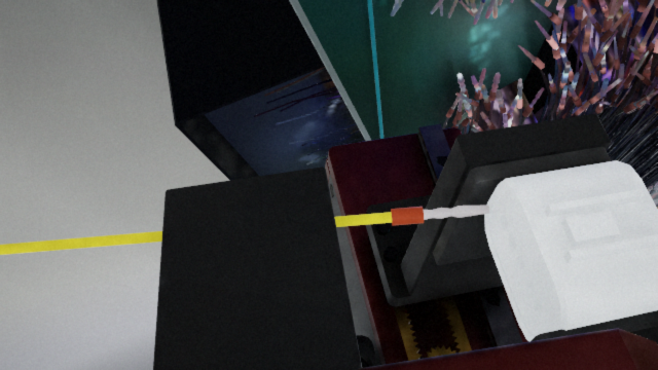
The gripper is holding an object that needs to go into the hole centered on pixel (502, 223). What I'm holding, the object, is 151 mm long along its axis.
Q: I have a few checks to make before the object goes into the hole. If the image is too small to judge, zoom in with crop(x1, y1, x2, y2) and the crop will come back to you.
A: crop(370, 150, 570, 350)
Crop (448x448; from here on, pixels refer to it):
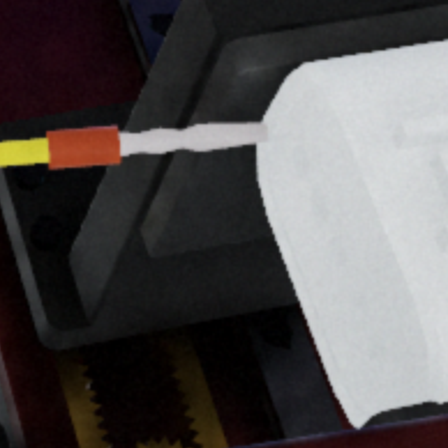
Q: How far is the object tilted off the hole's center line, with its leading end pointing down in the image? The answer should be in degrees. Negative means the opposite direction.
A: 5
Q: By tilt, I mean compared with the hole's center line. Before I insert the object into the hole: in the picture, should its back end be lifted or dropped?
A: Dropped
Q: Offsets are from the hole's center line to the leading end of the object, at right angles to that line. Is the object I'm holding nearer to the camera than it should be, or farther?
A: It's farther than it should be.
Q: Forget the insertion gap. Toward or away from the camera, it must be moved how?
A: Toward the camera
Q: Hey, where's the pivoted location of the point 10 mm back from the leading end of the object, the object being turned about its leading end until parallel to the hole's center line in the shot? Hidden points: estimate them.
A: (149, 152)
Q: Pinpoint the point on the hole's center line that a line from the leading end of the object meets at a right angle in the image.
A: (280, 166)
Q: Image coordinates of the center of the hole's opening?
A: (297, 163)
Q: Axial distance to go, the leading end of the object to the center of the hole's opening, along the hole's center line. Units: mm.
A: 1.5 mm
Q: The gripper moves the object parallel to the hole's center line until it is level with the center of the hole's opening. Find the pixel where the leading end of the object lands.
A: (283, 129)
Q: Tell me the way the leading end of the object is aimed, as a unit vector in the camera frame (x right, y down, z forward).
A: [1.00, -0.08, -0.03]
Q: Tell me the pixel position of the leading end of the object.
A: (266, 132)
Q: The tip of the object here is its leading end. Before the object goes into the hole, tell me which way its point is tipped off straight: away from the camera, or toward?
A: Toward
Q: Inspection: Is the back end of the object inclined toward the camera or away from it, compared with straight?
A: The back end is inclined 12° away from the camera.
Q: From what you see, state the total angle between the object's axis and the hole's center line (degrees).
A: 13
